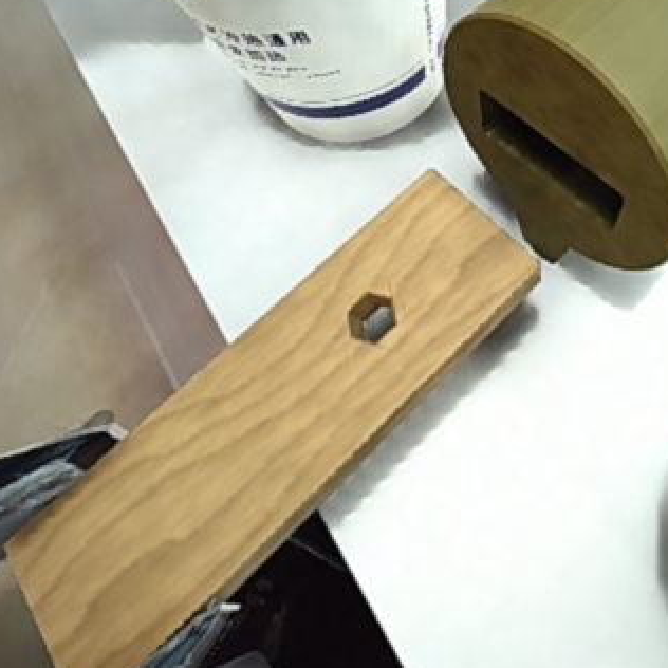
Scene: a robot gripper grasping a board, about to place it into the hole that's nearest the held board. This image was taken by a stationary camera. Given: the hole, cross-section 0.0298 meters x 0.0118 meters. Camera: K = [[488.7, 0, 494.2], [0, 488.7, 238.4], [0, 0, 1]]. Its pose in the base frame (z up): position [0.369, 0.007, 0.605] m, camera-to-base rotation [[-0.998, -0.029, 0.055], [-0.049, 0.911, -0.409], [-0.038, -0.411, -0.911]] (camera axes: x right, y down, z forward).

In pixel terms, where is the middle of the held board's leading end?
[486, 221]
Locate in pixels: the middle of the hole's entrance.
[545, 160]
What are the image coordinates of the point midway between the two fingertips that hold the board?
[159, 529]
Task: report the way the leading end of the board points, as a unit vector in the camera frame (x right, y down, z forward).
[0.71, -0.68, 0.21]
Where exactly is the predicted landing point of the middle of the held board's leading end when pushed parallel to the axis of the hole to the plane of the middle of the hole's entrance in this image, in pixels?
[537, 175]
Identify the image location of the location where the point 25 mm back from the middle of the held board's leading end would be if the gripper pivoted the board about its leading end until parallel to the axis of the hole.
[372, 327]
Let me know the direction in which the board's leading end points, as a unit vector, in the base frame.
[-0.67, -0.74, 0.06]
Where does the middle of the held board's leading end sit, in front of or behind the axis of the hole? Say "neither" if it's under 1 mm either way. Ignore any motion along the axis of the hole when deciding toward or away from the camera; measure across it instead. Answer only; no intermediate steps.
Behind
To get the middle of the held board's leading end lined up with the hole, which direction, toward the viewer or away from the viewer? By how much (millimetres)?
6.3 mm toward
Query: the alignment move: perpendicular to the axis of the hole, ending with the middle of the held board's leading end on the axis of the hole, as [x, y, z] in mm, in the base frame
[-1.1, 1.0, 6.1]
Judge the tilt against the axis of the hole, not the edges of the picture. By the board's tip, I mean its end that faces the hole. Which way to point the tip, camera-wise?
Away from the camera.
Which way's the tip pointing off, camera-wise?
Toward the camera.
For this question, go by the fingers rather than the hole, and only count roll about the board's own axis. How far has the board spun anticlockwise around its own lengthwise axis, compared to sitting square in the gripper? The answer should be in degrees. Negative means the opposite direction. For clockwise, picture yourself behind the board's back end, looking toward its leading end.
1.2
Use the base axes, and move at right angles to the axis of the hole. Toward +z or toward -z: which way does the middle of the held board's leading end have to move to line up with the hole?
+z
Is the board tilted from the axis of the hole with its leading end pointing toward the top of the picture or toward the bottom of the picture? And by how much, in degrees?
0.6 degrees up
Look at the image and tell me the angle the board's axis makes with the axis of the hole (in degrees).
3.7
